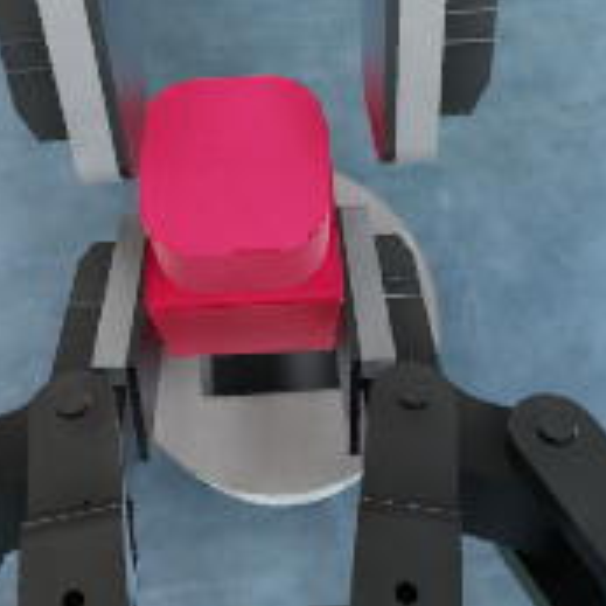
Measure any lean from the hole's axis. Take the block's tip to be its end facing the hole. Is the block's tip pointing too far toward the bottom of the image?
Yes
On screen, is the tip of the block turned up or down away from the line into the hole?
down
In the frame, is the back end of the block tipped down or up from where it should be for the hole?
up
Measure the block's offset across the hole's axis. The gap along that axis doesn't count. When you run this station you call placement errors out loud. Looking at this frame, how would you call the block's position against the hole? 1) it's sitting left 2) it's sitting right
1
